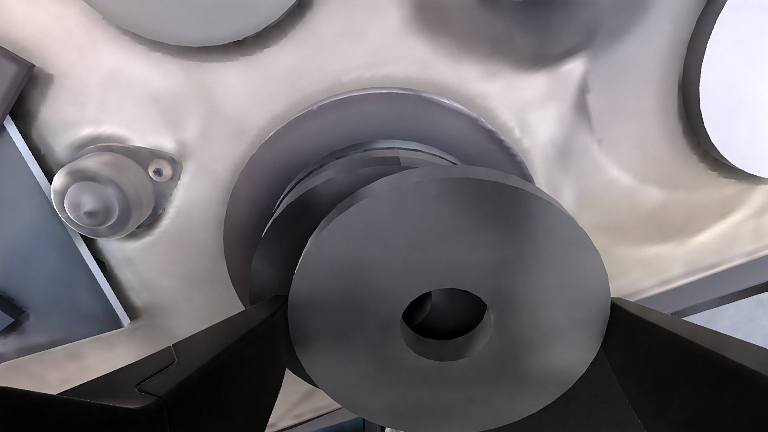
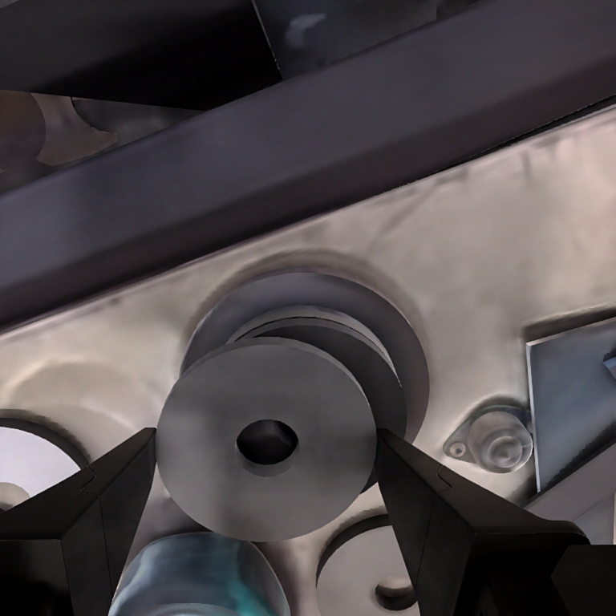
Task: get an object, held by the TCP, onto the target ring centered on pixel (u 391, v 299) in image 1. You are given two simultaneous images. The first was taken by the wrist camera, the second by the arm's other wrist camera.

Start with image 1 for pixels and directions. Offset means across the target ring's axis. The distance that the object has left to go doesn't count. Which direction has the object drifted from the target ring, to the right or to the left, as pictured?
It has drifted to the right.

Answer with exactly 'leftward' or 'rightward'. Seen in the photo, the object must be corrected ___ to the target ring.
leftward

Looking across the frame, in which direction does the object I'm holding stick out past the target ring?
To the right.

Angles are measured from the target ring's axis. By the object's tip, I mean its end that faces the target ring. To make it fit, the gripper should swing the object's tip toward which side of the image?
Left

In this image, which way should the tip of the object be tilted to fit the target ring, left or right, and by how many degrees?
Left, 4 degrees
